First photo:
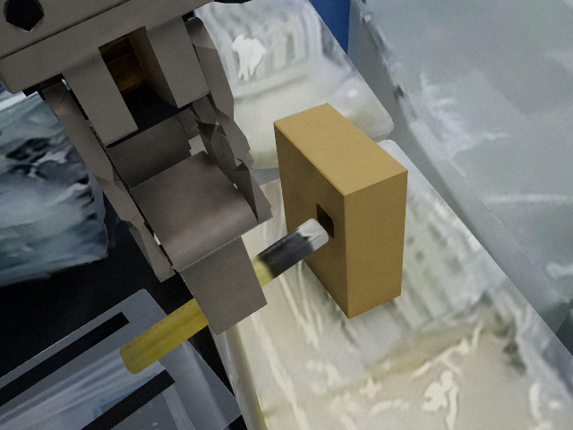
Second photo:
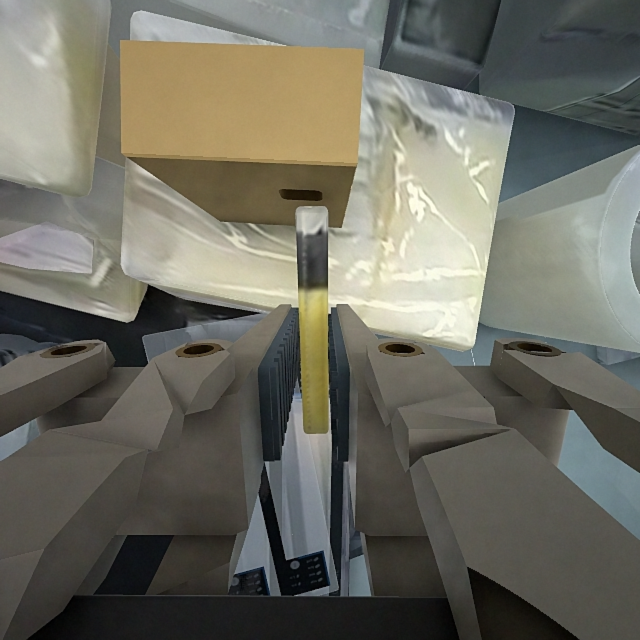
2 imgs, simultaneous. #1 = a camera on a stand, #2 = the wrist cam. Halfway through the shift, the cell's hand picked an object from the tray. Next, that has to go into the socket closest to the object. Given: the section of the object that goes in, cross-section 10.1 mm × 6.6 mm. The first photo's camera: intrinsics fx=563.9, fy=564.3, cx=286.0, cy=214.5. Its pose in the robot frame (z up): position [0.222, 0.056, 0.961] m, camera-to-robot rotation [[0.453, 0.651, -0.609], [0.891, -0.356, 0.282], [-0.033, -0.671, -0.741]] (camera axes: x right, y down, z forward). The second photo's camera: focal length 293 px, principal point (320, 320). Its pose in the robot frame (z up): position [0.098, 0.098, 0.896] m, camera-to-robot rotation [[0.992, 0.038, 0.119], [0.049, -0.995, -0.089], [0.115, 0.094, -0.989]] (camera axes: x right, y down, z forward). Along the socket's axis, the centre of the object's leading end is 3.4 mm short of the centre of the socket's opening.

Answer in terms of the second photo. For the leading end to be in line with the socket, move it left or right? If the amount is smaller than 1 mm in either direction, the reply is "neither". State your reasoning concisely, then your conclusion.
Leading end at (311, 206), socket at (301, 195)
Gap along the axis ≈ 3.4 mm
Pushed straight in, it lands at (312, 195)
Its miss has a component of 11.2 px right
Scale that way ≈ 3.25 px/mm
Offset = 11.2 / 3.25 = 3.4 mm
=> left
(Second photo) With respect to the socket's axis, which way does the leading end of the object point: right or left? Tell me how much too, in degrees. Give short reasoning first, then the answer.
Leading end at (311, 206)
50 mm back along its center line: (314, 354)
If it were straight, that would be at (304, 365)
The difference has a component of 10.8 px right
At about 2.92 px/mm, that's 10.8 / 2.92 = 3.7 mm
Its rear end leans asin(3.7 / 50) = 4° that way, so its leading end points left
=> 4 deg left
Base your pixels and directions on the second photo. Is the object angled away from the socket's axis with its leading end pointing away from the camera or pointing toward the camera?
toward
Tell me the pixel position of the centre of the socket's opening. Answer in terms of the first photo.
(325, 220)
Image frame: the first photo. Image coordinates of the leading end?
(321, 228)
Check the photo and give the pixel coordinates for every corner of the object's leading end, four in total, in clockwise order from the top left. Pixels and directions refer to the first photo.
(312, 215), (327, 230), (331, 241), (316, 226)
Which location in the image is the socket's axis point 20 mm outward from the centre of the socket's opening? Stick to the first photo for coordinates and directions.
(277, 240)
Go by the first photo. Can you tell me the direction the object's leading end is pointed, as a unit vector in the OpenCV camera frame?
[0.82, -0.55, 0.16]
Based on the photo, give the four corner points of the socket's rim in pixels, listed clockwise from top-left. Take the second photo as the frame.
(277, 188), (322, 190), (322, 201), (282, 199)
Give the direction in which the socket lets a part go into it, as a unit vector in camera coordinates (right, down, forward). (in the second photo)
[0.05, -0.99, -0.09]
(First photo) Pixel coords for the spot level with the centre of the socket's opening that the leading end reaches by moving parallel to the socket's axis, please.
(329, 224)
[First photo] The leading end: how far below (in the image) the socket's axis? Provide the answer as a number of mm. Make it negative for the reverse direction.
2.0
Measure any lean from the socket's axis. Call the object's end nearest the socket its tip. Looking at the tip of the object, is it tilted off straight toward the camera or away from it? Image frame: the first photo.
Toward
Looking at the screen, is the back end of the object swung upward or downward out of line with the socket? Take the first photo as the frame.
downward
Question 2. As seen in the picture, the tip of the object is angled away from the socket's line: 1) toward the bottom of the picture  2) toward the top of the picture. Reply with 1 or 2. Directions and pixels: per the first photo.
2
